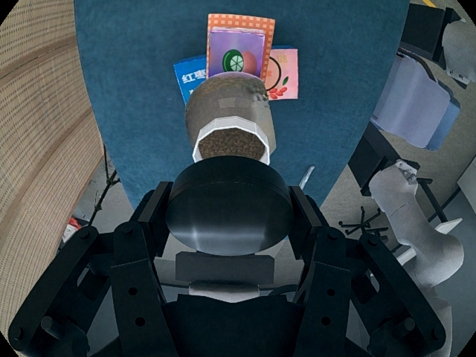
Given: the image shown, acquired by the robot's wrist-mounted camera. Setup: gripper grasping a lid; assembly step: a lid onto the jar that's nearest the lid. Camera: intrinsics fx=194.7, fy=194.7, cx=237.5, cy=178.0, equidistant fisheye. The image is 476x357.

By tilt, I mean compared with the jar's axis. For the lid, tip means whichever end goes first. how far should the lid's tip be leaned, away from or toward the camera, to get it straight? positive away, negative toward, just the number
-4°
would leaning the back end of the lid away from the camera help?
yes
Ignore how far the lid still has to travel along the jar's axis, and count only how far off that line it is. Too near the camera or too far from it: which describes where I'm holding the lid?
Too near the camera.
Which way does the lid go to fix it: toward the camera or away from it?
Away from the camera, 7.9 mm.
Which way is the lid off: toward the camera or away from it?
Toward the camera, 7.9 mm.
